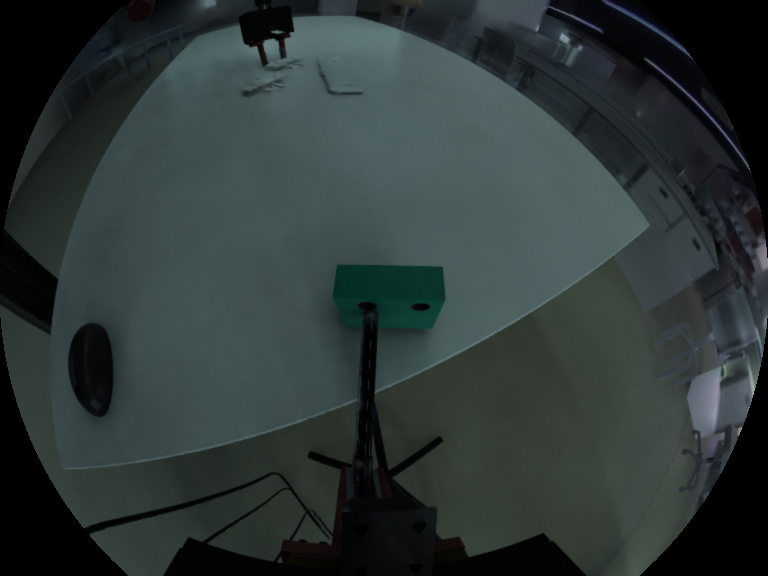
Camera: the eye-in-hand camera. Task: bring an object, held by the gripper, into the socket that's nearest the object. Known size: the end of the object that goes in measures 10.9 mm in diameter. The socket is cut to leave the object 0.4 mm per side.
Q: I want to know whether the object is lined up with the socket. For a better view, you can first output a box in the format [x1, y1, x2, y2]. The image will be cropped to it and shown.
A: [320, 280, 420, 380]
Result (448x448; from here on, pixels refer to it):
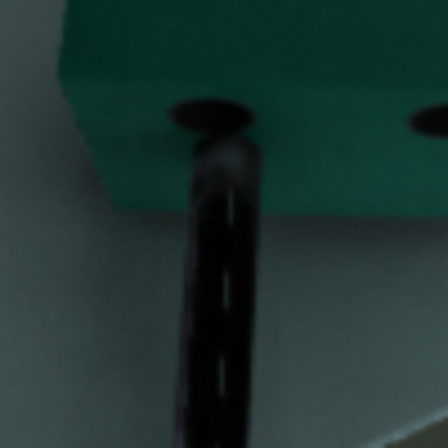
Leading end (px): x=228, y=144
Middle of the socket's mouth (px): x=212, y=116
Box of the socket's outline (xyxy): [172, 100, 251, 131]
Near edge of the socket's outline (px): x=212, y=100
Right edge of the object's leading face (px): x=262, y=146
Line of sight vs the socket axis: 67°
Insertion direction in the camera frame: [0.03, -0.89, 0.46]
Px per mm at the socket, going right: 6.7
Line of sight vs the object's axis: 68°
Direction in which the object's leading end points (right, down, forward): [0.04, -0.89, 0.45]

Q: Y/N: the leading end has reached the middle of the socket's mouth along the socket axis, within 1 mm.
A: Yes
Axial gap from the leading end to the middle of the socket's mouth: 0.8 mm
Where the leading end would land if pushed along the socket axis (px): x=228, y=139
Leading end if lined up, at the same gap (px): x=211, y=121

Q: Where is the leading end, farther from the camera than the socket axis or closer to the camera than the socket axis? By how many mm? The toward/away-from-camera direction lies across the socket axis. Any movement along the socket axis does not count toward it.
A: Farther, 8.6 mm

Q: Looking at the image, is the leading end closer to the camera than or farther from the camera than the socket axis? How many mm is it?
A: Farther, 8.6 mm

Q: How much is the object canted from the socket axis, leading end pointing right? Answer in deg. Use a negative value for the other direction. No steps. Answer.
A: 0

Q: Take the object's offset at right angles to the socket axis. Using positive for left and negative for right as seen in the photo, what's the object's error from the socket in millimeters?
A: -2.7 mm

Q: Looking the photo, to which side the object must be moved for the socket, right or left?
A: Left
